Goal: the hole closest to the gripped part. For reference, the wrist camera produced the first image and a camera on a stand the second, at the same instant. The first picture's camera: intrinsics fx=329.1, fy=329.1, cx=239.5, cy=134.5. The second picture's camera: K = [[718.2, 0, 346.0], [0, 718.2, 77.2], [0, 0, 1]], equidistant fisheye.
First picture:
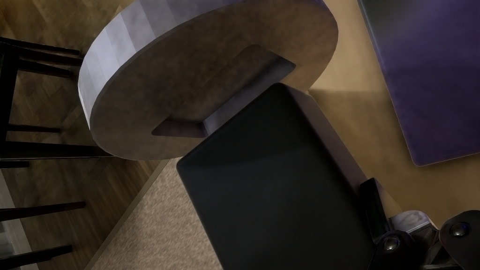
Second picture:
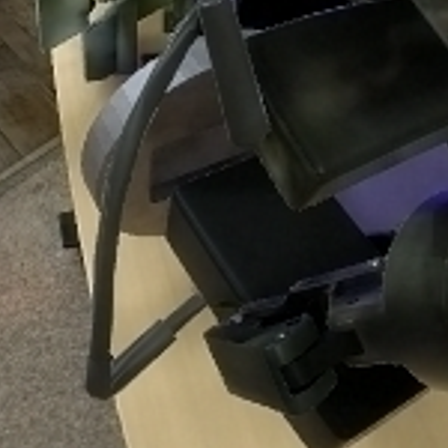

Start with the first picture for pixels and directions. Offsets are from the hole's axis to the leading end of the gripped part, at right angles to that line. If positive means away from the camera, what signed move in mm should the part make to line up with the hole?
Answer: -7.6 mm
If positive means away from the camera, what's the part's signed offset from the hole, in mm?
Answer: +7.6 mm
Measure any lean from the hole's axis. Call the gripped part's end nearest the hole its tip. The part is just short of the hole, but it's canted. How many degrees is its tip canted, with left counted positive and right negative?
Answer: +3°
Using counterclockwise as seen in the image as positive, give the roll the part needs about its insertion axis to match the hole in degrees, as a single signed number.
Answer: 3
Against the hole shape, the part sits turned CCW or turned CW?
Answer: CW
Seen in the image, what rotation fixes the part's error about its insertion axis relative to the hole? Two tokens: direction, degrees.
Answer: anticlockwise 3
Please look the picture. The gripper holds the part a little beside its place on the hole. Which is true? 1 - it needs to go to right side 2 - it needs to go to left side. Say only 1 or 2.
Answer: 2
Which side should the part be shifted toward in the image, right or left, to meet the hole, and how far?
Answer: Left, 2.3 mm
